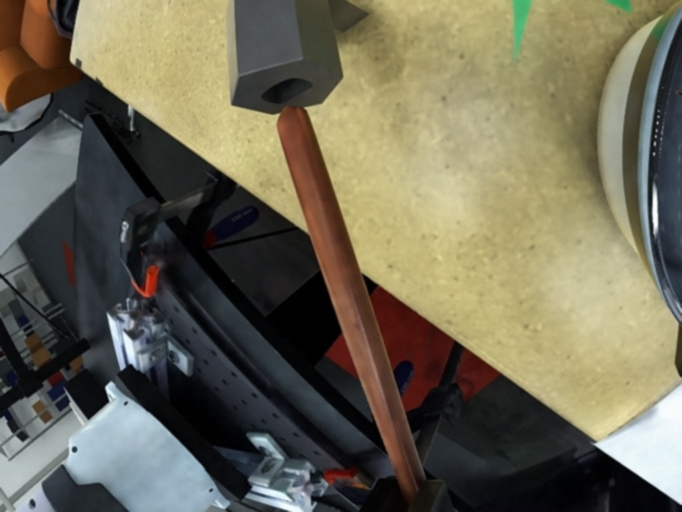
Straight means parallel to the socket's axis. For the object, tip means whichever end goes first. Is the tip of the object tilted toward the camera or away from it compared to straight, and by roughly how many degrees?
Away from the camera, 3°
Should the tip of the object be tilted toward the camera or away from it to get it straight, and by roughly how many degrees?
Toward the camera, 3°
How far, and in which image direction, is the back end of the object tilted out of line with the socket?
9° to the right
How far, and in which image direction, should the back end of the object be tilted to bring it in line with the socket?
9° to the left
